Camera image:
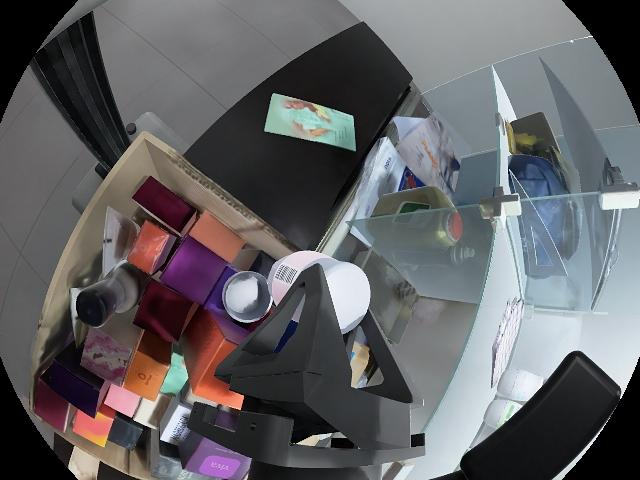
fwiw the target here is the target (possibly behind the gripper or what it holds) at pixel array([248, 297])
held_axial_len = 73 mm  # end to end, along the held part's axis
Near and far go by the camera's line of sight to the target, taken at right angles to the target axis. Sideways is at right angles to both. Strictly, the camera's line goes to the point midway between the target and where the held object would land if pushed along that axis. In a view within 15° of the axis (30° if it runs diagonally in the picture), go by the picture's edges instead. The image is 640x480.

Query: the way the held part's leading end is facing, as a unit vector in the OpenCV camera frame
[-0.52, -0.02, 0.85]

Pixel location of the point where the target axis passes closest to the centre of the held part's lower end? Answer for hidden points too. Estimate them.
(264, 309)

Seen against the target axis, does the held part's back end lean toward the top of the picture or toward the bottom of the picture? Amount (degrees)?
3° down

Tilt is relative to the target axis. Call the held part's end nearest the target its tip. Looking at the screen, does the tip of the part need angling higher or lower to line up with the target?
Lower

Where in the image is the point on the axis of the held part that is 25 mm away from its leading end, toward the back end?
(306, 286)

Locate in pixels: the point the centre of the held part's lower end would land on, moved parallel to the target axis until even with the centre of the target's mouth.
(272, 274)

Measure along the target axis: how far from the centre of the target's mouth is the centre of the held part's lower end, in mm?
Unclear from this far: roughly 37 to 62 mm. A closer look would settle it.

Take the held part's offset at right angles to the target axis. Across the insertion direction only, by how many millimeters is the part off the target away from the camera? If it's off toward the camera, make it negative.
+12.1 mm

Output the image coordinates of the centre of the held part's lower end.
(292, 280)
